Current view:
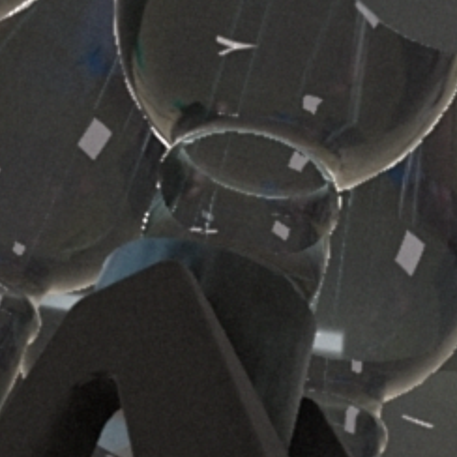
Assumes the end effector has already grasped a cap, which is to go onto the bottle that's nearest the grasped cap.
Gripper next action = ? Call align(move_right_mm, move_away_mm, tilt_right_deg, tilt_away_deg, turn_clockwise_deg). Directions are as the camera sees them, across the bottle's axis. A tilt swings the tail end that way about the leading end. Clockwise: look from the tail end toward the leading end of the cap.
align(1.5, 2.5, 4, -4, 0)
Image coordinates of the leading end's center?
(207, 305)
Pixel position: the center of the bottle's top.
(223, 292)
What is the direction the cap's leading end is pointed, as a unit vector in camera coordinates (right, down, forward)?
[0.27, -0.72, 0.64]
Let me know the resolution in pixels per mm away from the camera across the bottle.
4.2
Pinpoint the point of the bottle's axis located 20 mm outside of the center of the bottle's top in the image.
(187, 437)
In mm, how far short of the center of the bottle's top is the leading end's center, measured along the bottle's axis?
4.0 mm
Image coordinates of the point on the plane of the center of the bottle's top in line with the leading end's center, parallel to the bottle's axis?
(214, 278)
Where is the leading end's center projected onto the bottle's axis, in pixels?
(217, 318)
